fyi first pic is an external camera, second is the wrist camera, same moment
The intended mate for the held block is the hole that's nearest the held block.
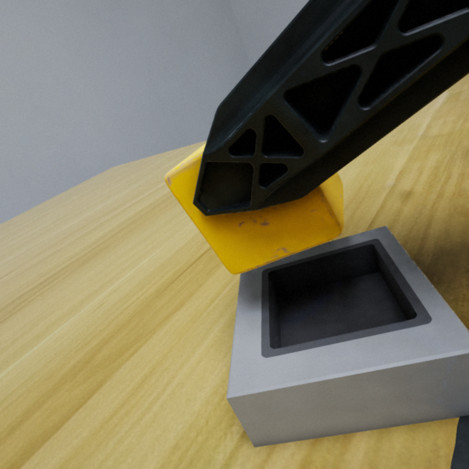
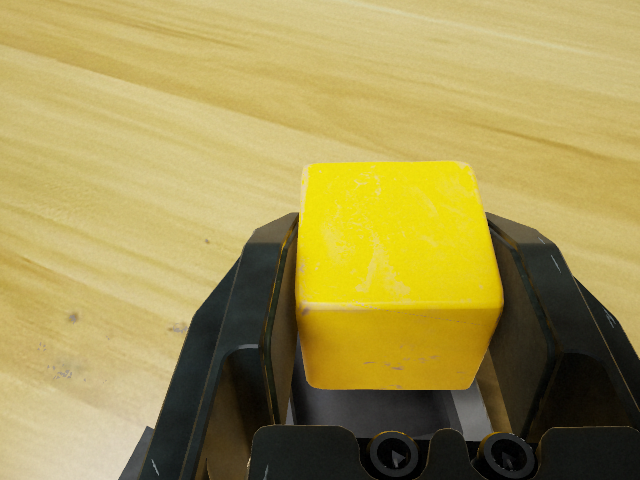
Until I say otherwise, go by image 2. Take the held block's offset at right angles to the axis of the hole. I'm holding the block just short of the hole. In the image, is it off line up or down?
up
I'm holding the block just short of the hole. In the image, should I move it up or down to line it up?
down
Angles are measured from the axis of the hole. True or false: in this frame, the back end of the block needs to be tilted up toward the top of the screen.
False
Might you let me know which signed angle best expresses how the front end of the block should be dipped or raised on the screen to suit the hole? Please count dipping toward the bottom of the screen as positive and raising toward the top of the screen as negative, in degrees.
-11°
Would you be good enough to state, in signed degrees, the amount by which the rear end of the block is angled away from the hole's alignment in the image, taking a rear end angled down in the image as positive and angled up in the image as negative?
-11°
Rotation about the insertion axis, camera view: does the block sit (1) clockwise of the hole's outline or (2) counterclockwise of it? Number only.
1
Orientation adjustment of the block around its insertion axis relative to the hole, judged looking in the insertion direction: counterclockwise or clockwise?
counterclockwise
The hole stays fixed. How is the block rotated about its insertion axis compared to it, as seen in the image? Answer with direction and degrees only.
clockwise 11 degrees
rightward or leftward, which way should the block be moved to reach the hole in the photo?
leftward
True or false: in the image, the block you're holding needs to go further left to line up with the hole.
True
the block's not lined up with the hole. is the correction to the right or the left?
to the left
